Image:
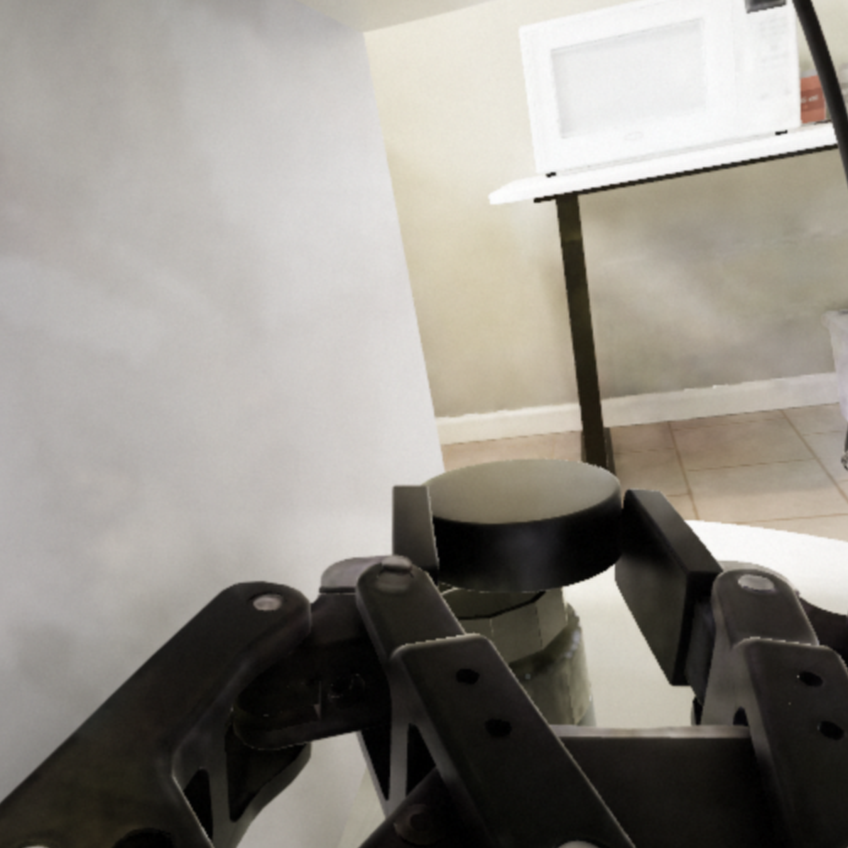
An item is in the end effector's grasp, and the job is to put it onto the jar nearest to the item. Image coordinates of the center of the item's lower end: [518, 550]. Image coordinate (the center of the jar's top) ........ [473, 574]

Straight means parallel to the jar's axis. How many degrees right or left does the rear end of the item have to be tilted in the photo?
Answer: 3° left.
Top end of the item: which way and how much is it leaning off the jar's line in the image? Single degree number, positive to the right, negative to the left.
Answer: 3°
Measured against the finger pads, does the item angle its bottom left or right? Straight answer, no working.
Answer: Right
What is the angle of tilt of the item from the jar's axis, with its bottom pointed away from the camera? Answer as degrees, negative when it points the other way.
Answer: -3
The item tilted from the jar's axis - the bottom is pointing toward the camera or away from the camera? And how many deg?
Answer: Toward, 3 degrees
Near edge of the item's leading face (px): [529, 595]
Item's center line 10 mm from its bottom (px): [514, 506]
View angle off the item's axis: 67 degrees
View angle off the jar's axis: 63 degrees
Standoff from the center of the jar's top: 4.5 mm
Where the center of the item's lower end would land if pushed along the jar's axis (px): [520, 569]
